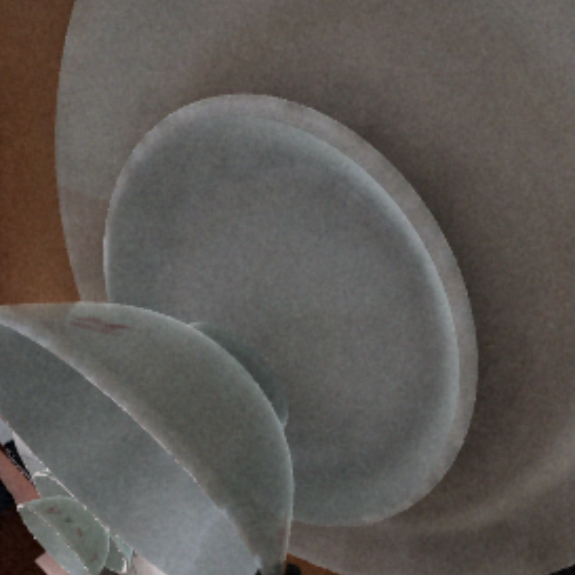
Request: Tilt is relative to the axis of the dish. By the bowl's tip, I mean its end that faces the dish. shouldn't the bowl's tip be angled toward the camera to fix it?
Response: no
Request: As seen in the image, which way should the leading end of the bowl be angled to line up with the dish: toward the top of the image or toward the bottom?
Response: bottom
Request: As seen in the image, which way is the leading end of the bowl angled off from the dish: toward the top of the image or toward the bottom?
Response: top
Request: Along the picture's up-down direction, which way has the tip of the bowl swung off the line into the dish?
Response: Upward
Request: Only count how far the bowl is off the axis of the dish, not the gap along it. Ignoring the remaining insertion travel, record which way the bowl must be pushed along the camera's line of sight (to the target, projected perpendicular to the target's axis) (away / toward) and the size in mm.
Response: Toward, 5.9 mm
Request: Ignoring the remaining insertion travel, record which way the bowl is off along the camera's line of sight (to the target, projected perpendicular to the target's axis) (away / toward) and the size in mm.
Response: Away, 5.9 mm
